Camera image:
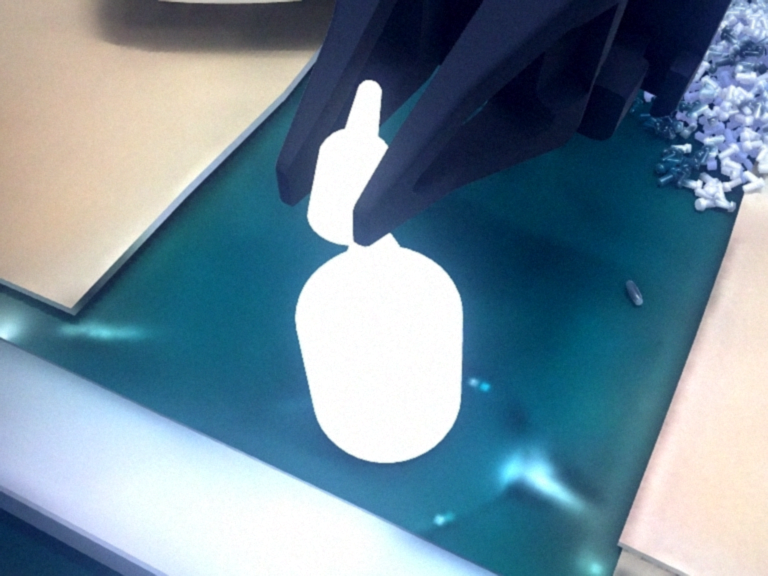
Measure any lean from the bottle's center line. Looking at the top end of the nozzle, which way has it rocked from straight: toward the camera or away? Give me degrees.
Away from the camera, 4°
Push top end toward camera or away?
toward
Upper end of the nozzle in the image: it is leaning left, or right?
right
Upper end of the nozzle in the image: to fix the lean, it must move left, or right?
left
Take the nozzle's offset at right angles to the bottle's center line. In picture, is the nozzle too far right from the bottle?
No
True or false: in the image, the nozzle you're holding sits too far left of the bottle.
True
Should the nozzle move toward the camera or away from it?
away
